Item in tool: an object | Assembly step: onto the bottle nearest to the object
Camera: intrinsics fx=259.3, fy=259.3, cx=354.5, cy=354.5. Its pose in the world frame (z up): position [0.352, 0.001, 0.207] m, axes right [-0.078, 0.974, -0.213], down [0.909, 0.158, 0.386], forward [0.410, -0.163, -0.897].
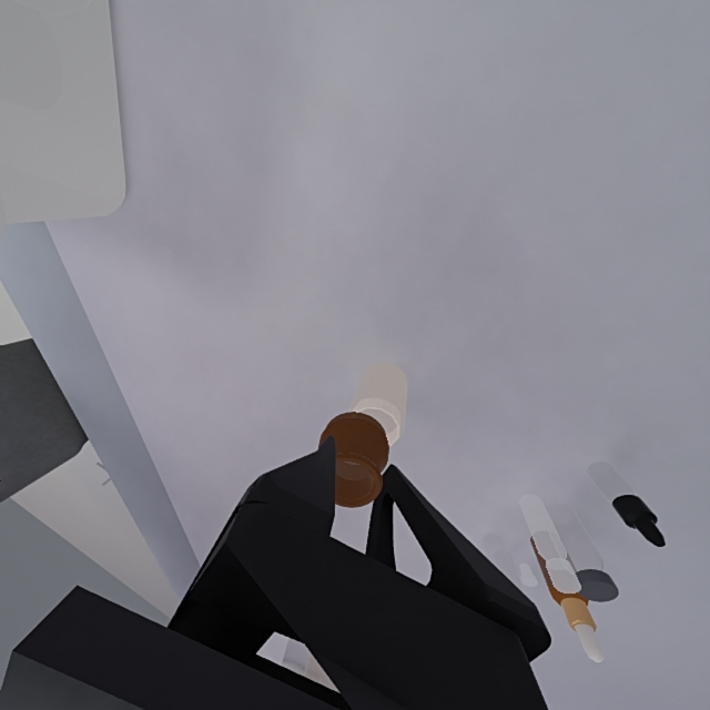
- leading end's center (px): [355, 439]
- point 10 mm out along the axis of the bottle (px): [371, 438]

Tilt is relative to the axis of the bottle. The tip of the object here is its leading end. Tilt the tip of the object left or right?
Right

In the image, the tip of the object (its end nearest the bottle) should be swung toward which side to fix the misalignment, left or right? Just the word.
right

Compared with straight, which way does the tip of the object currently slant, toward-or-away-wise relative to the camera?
Away from the camera
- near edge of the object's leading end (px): [361, 412]
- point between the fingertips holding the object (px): [356, 459]

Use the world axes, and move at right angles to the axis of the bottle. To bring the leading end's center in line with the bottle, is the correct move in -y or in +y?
+y

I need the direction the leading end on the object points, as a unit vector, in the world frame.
[0.08, -0.11, -0.99]

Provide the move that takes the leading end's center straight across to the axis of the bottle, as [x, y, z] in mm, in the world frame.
[3.9, 9.3, 0.0]

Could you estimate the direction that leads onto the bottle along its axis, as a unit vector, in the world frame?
[0.00, 0.00, -1.00]
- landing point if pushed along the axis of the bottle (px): [360, 421]
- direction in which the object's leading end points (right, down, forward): [0.10, -0.33, 0.94]
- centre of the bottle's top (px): [373, 428]

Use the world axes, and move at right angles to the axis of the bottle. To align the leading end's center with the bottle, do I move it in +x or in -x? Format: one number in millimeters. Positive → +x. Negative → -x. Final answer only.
3.9
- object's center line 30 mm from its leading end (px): [349, 477]

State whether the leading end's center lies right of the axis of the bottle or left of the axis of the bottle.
left
